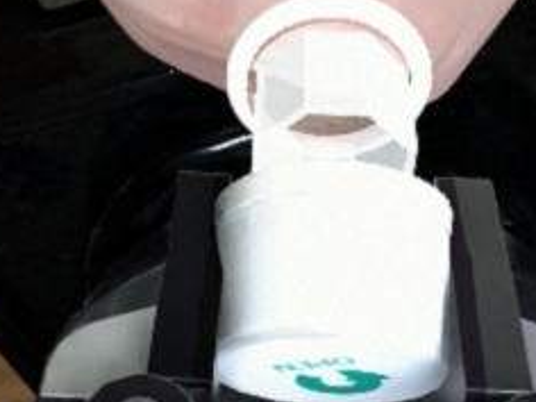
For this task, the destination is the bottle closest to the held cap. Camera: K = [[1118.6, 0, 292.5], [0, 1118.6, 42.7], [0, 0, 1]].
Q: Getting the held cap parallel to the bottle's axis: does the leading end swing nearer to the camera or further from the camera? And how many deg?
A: further, 19°
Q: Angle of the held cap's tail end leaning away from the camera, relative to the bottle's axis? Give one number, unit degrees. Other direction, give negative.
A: +19
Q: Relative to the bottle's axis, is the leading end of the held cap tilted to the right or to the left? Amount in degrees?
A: right, 2°
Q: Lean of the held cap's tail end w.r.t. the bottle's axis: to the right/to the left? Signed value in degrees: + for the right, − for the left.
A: -2
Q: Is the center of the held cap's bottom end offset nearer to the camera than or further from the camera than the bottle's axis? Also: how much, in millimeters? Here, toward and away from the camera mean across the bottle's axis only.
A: nearer, 5.4 mm
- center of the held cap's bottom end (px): [333, 213]
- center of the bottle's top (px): [332, 168]
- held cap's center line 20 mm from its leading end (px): [331, 363]
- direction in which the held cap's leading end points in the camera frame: [0.03, -0.83, 0.55]
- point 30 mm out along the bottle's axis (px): [337, 338]
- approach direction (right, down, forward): [0.01, -0.61, 0.79]
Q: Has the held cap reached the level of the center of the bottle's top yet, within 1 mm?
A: no
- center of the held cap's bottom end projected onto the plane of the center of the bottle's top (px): [331, 141]
